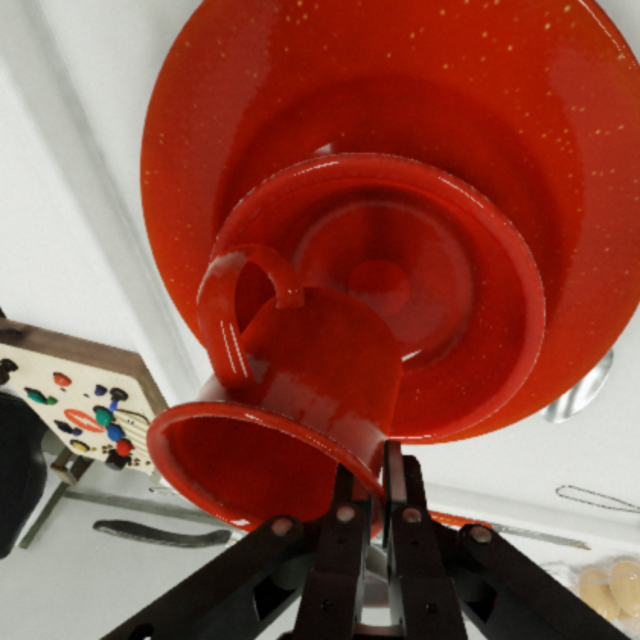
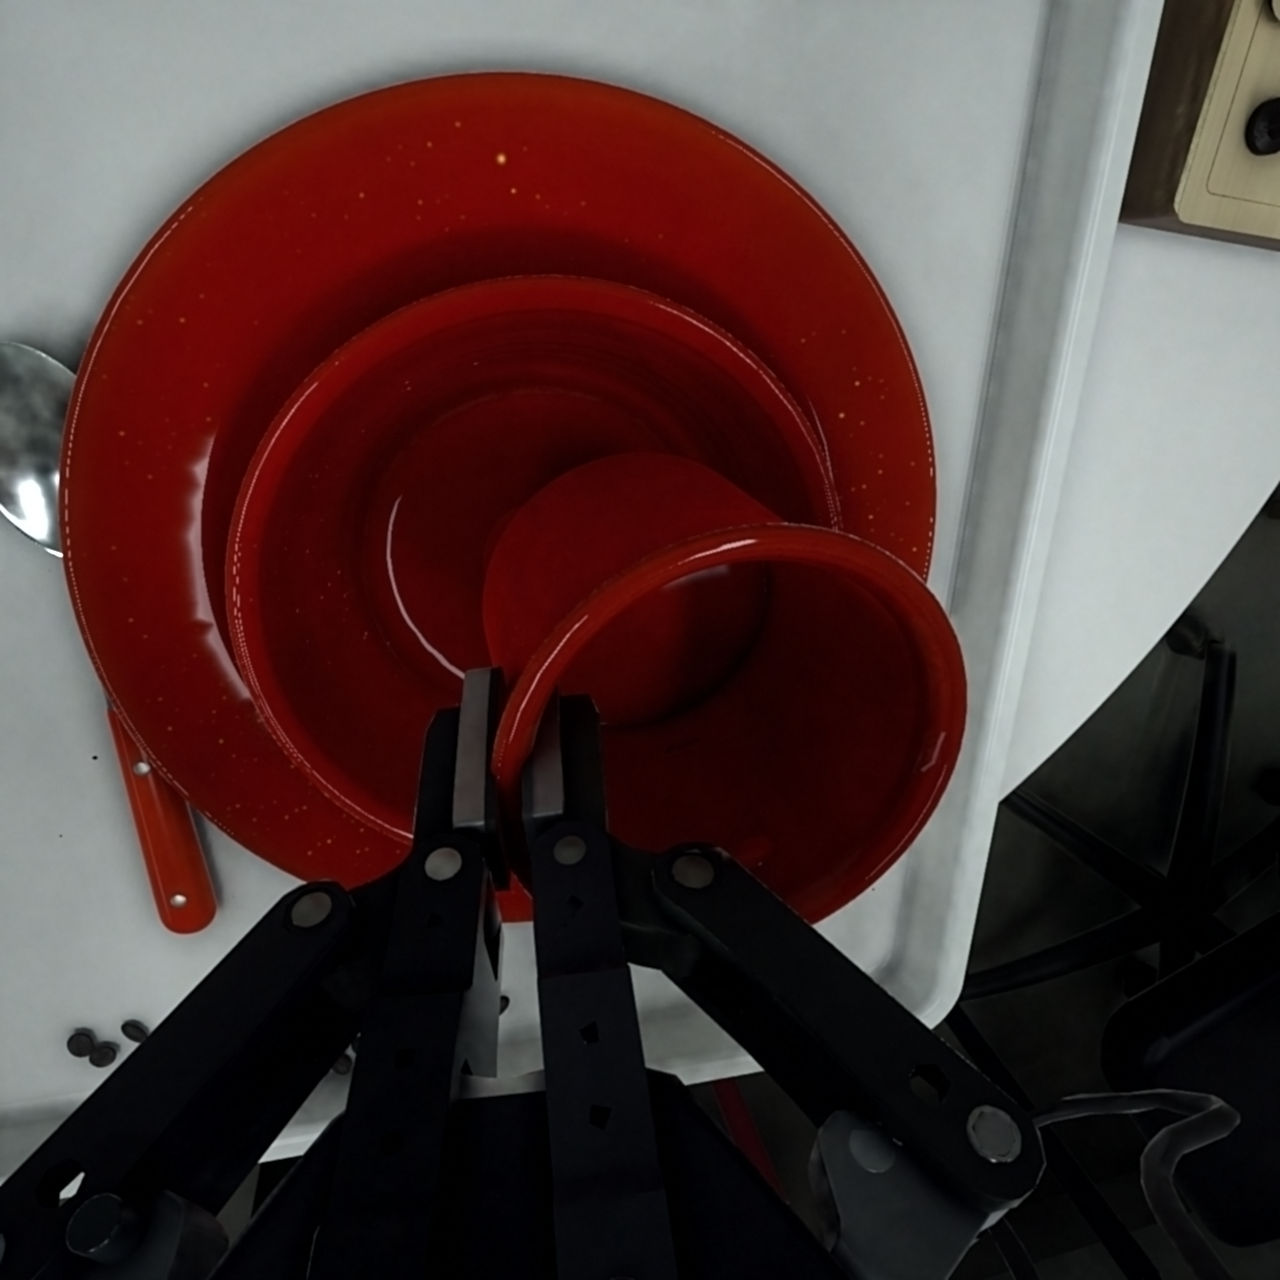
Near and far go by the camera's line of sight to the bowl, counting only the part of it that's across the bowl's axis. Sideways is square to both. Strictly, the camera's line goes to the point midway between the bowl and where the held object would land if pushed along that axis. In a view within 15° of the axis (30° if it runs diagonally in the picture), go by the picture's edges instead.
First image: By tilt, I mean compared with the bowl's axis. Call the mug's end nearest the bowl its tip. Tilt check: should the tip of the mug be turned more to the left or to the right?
left

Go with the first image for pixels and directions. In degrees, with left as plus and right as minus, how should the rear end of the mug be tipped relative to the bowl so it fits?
-3°

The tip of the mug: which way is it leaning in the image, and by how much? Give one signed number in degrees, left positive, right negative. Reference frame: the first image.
-3°

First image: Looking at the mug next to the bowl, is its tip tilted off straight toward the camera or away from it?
Its tip is tilted off away from the camera.

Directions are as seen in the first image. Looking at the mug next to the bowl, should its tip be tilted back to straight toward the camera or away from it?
Its tip should be tilted back toward the camera.

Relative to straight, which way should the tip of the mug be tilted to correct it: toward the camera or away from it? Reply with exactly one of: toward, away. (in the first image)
toward

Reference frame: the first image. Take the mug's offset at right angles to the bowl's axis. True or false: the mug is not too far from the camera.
False

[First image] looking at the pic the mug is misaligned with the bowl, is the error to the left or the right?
to the left

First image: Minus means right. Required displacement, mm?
-17 mm
